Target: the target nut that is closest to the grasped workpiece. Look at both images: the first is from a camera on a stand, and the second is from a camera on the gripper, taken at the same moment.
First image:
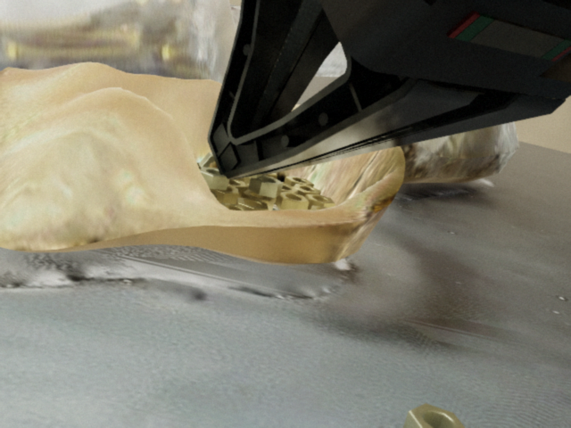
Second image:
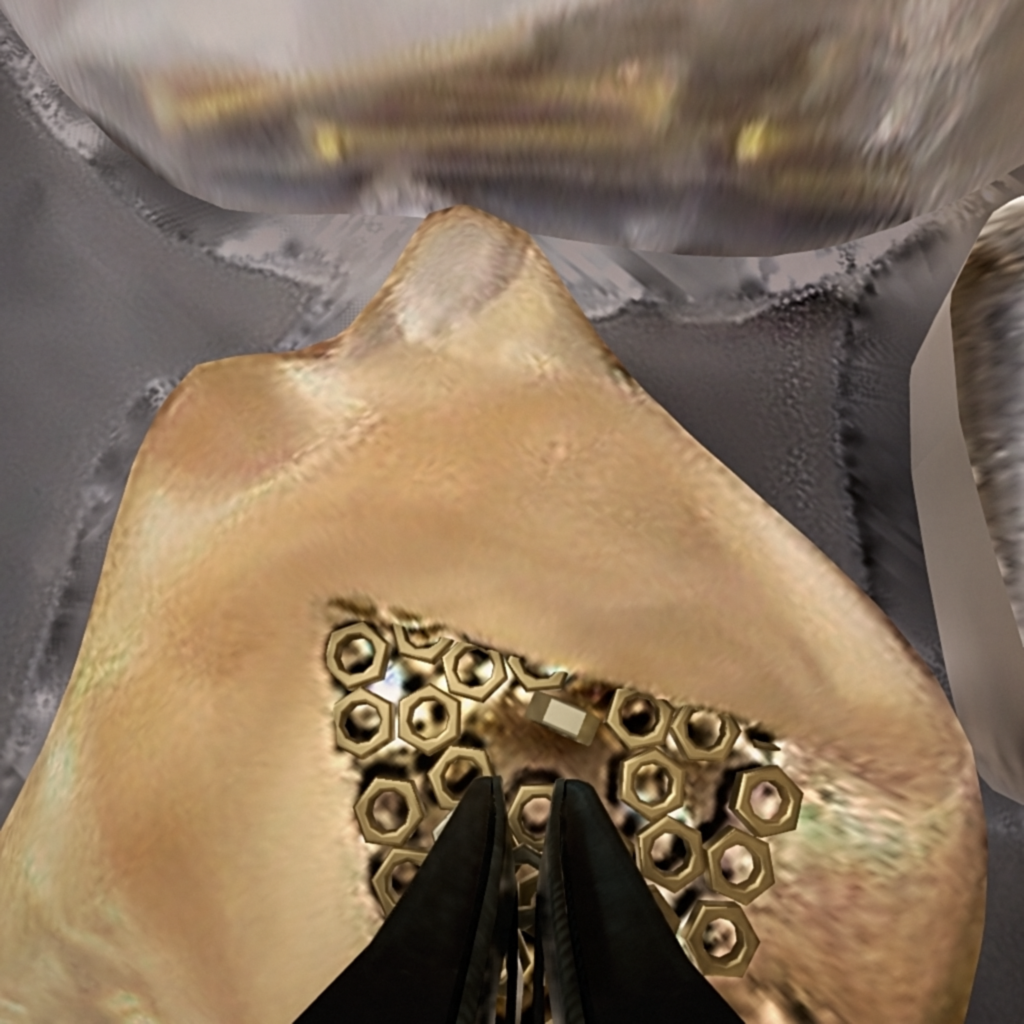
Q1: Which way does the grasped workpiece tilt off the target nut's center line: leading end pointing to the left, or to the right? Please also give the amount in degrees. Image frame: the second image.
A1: right, 1 degree

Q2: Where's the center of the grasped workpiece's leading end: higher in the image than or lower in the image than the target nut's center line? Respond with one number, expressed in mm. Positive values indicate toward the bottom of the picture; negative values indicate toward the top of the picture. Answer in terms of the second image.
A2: -9.0

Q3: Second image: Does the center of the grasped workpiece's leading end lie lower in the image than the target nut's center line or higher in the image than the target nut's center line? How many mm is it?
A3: higher, 9.0 mm

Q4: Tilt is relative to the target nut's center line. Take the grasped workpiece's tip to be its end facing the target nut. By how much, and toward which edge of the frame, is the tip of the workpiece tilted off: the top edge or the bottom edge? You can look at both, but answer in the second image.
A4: 4° toward the bottom edge

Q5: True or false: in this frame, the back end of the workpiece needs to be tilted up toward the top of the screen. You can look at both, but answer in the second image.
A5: False

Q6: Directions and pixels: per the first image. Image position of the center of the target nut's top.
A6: (253, 202)

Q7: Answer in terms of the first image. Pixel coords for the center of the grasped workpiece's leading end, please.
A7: (245, 174)

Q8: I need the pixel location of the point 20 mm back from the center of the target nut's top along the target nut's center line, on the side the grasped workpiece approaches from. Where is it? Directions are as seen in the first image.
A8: (271, 127)

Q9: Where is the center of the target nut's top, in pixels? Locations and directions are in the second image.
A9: (493, 958)

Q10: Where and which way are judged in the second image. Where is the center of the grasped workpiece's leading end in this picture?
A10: (523, 884)

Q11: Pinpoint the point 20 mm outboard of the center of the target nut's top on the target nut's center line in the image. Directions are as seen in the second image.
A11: (489, 1008)

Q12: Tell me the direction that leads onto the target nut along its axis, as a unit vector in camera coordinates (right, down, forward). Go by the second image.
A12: [0.00, 0.26, 0.97]

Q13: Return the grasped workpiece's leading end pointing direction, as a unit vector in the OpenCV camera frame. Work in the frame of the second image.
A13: [0.02, 0.32, 0.95]

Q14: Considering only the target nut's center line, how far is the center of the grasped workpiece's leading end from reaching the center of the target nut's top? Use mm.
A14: 4.7 mm

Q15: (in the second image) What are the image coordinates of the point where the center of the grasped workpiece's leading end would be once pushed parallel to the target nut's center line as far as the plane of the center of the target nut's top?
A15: (522, 877)

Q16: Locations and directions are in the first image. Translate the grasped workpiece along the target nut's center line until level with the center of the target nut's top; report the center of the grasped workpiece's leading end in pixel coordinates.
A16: (241, 190)
